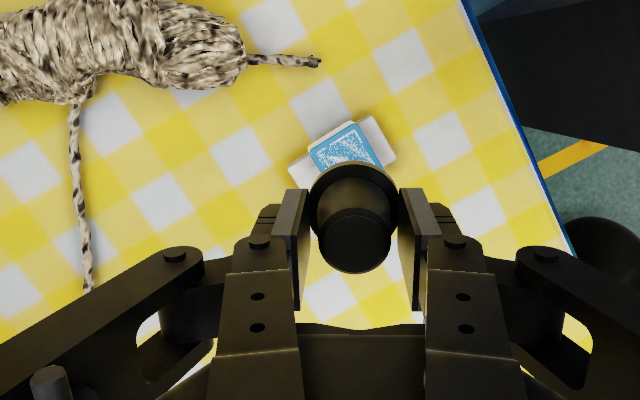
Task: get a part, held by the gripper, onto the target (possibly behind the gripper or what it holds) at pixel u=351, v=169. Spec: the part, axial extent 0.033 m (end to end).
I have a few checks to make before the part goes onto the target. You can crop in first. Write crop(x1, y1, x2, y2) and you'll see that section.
crop(190, 0, 440, 250)
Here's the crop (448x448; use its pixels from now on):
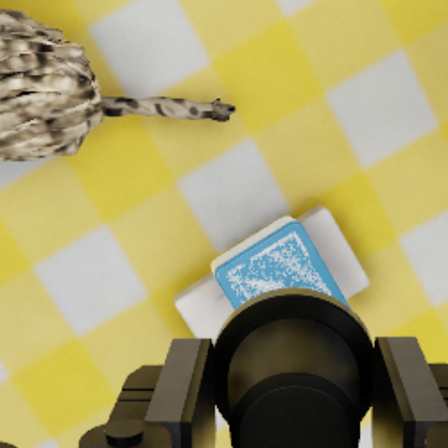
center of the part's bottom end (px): [293, 364]
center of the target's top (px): [289, 303]
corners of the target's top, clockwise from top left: [210, 271], [298, 216], [366, 333], [281, 385]
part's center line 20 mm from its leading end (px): [294, 405]
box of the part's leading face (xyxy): [211, 285, 375, 439]
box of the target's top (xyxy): [210, 216, 366, 385]
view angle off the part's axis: 20 degrees
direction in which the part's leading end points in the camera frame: [0.05, -0.33, 0.94]
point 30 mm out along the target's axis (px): [307, 324]
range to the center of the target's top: 27.6 cm
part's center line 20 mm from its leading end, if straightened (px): [313, 396]
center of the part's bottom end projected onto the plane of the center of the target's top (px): [234, 272]

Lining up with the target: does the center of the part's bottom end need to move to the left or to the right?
right

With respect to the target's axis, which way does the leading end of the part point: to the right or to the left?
right

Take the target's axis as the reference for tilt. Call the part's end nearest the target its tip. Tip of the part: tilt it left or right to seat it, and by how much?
Left by 9°

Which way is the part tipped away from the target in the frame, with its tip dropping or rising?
rising

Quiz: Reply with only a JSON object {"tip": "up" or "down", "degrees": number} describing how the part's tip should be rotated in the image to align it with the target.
{"tip": "down", "degrees": 4}

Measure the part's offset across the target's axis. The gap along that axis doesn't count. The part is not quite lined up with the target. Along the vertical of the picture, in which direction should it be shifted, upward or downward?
Downward
